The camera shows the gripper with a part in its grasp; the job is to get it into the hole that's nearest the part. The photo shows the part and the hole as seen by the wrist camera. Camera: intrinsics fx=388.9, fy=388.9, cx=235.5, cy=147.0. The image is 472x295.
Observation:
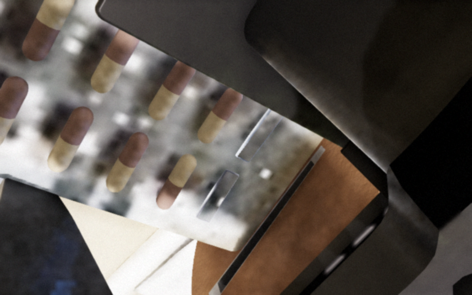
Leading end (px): (284, 189)
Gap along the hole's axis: 2.2 mm
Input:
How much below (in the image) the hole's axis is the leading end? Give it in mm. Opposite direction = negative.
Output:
-16.1
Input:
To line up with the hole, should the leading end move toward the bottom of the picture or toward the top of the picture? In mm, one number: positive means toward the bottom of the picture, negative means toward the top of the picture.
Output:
16.1
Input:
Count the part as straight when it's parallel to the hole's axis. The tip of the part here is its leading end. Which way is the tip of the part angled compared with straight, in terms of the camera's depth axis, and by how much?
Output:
Away from the camera, 4°
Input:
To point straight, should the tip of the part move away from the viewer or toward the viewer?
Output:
toward
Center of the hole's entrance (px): (264, 229)
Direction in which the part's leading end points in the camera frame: [0.77, 0.38, 0.51]
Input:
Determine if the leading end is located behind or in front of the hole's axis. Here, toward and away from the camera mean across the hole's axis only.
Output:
In front
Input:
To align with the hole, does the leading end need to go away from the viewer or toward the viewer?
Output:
Away
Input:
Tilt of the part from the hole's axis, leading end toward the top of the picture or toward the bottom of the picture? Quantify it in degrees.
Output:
Up, 1°
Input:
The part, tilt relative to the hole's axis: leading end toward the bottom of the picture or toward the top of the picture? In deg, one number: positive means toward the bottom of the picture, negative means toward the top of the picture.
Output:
-1
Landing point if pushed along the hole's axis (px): (289, 191)
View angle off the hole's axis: 54°
